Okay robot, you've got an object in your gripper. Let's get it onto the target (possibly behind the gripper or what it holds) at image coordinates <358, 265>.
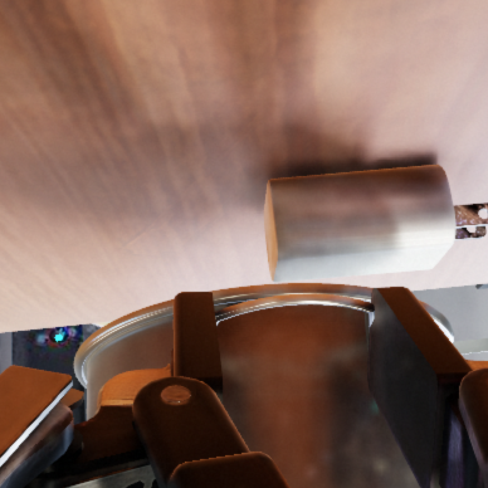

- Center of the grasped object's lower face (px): x=261, y=356
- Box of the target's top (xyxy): [270, 242, 457, 285]
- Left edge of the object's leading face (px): x=76, y=375
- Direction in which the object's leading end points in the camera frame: [-0.05, -0.86, 0.51]
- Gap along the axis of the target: 24.5 mm
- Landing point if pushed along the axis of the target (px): x=251, y=264
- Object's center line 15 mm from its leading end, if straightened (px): x=267, y=416
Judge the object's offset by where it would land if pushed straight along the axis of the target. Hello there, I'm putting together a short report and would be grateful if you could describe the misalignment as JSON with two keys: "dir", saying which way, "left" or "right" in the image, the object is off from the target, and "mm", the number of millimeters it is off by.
{"dir": "left", "mm": 28.9}
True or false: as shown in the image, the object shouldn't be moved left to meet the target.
True
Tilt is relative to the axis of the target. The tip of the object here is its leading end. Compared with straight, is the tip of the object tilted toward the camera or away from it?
The tip is tilted 9° away from the camera.
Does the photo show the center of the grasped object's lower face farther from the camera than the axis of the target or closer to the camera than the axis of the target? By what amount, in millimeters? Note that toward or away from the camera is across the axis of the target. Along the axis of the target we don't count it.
13.8 mm closer
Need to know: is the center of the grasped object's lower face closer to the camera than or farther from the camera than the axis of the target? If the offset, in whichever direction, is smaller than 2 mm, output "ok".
Closer
